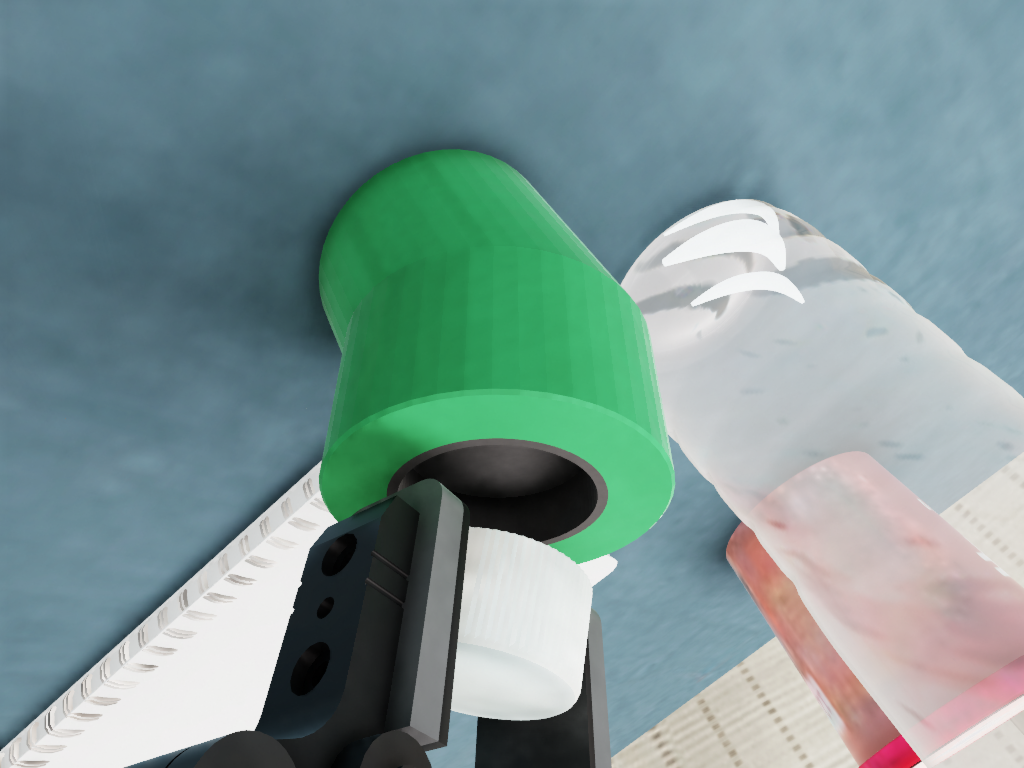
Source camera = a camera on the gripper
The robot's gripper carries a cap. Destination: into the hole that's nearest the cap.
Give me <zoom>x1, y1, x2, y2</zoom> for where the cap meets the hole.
<zoom>240, 328, 680, 768</zoom>
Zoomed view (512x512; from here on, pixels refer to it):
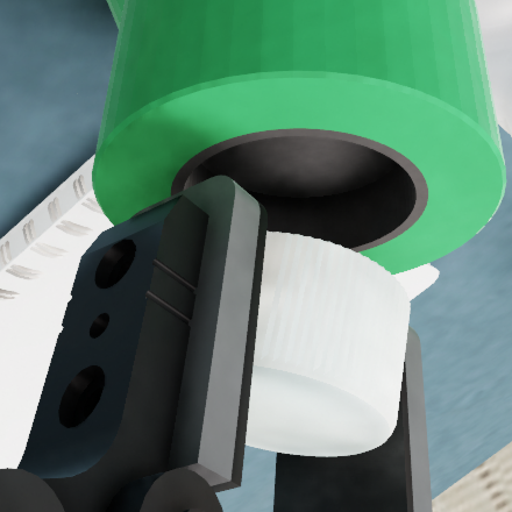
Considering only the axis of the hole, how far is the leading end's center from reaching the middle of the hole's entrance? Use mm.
12.5 mm
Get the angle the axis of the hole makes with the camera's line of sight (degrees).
60°
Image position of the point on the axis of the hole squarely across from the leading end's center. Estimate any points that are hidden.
(299, 279)
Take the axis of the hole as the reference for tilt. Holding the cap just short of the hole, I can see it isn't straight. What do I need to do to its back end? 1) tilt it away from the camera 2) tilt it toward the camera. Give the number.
1
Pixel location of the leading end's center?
(296, 290)
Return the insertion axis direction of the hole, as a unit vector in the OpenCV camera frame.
[-0.01, -0.78, 0.63]
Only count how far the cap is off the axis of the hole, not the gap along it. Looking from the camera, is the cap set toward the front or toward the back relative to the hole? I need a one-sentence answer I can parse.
It is set toward the back.
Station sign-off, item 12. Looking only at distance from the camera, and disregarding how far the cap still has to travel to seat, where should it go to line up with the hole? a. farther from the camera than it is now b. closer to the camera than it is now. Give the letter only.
b
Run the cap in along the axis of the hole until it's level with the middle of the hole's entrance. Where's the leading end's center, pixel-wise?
(296, 213)
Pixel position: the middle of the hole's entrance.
(299, 201)
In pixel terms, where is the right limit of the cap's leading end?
(410, 309)
